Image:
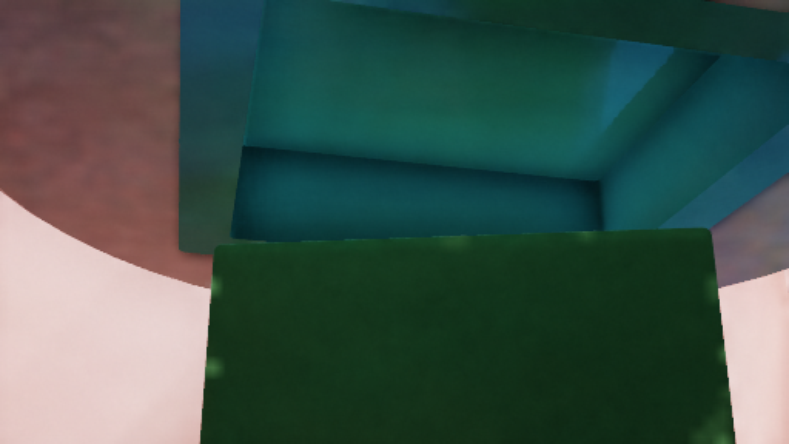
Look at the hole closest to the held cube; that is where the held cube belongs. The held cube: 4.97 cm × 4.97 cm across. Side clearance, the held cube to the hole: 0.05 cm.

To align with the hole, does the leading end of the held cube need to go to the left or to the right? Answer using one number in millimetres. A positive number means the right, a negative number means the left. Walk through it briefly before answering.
Leading end at (466, 296), hole at (484, 170)
Gap along the axis ≈ 6.9 mm
Pushed straight in, it lands at (465, 245)
Its miss has a component of 21.8 px to the left
Scale that way ≈ 8.59 px/mm
Offset = 21.8 / 8.59 = 2.5 mm
Answer: 2.5
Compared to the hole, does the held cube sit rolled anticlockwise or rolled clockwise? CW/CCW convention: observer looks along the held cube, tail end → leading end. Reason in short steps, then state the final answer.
Across its leading end, its midline runs from (272, 302) to (671, 291)
Matched to the hole, that would run from (266, 284) to (649, 307)
So it's rolled about 20° anticlockwise
Answer: anticlockwise
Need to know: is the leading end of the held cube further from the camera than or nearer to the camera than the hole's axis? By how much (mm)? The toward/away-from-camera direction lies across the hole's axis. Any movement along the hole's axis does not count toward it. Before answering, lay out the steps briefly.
Leading end at (466, 296), hole at (484, 170)
Gap along the axis ≈ 6.9 mm
Pushed straight in, it lands at (465, 245)
Its miss has a component of 74.0 px further from the camera
Scale that way ≈ 3.44 px/mm
Offset = 74.0 / 3.44 = 21.5 mm
Answer: further, 21.5 mm
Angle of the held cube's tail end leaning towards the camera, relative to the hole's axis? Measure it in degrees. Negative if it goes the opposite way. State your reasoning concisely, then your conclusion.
If it were straight, the held cube would be seen about 72° from end-on
It's seen about 75° from end-on
Its tail end leans 75 - 72 = 3° further from the camera, so its leading end points nearer to the camera
Answer: -3
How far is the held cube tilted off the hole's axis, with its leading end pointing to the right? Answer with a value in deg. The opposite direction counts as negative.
0
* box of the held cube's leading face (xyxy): [211, 224, 712, 342]
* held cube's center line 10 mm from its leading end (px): (468, 376)
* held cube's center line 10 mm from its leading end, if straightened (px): (469, 375)
